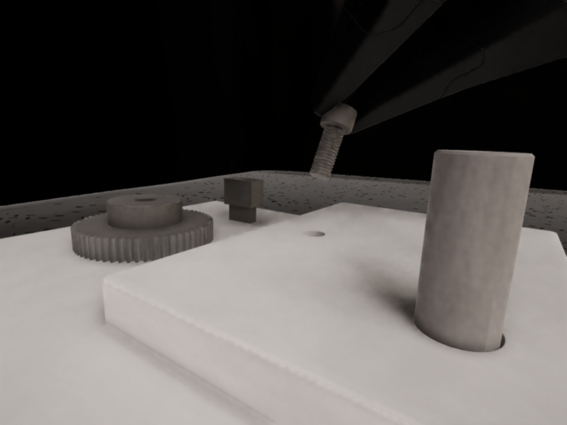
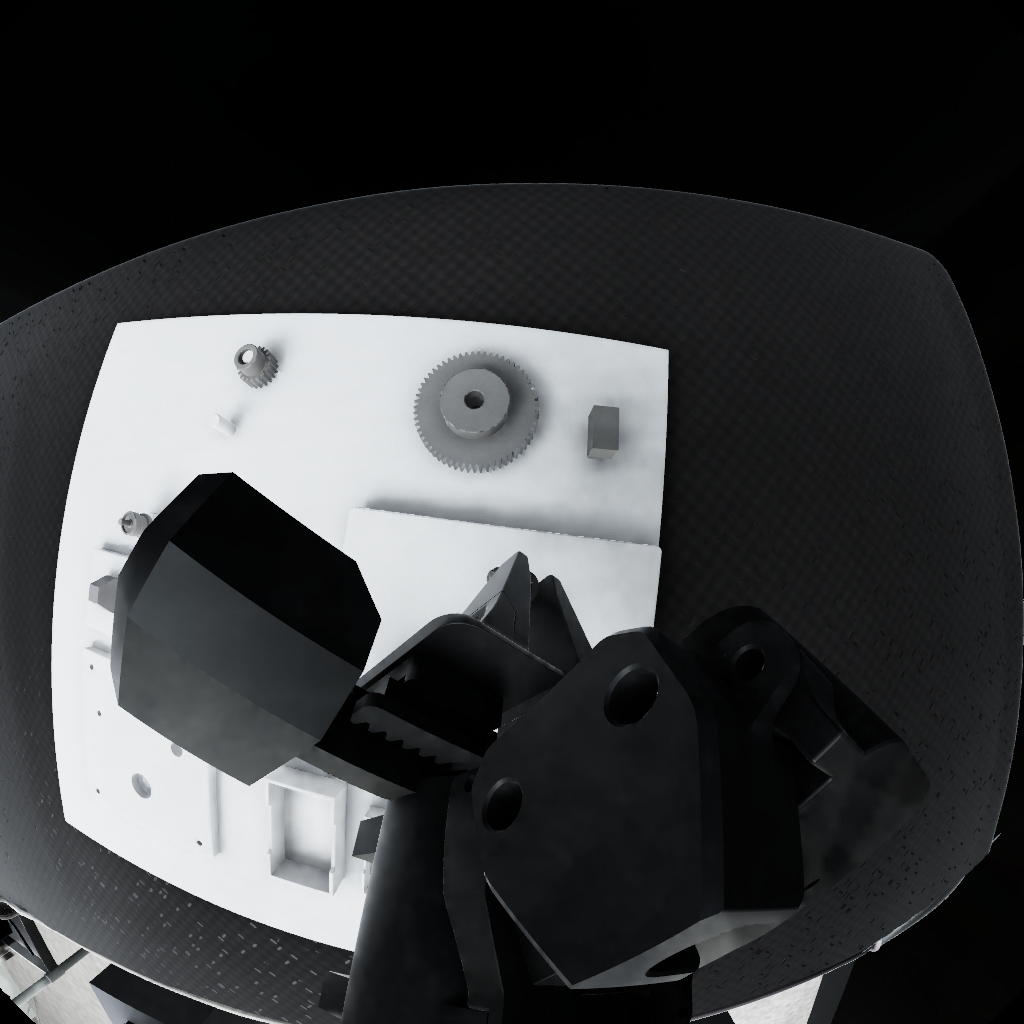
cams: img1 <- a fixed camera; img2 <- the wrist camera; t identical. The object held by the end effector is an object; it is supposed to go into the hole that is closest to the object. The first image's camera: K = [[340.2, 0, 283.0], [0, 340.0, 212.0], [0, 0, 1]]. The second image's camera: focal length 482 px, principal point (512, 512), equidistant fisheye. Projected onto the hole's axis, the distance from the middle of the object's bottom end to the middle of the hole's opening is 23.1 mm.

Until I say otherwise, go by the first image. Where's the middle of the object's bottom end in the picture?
(319, 176)
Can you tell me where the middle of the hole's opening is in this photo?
(313, 233)
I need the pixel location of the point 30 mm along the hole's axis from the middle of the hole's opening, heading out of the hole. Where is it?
(317, 158)
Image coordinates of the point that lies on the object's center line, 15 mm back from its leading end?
(331, 140)
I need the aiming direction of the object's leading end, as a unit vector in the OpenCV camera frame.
[-0.32, 0.94, -0.07]
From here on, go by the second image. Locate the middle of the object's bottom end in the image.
(495, 577)
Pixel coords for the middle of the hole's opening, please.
(498, 575)
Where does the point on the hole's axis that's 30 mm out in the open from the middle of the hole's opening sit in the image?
(497, 574)
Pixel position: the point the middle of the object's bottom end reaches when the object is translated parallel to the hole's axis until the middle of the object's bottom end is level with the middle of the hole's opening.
(496, 578)
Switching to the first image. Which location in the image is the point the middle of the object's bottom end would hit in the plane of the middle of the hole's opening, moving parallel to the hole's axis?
(315, 234)
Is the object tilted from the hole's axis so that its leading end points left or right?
left
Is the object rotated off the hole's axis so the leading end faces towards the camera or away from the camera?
towards
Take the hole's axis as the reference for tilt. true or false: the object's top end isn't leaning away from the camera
false
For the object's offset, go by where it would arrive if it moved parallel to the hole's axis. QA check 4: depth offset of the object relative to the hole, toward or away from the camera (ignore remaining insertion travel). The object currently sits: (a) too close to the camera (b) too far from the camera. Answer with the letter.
a
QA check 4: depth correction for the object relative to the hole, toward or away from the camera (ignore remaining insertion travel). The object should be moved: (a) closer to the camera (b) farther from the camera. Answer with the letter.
b
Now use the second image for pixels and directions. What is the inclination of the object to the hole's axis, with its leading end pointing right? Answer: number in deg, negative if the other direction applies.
-22
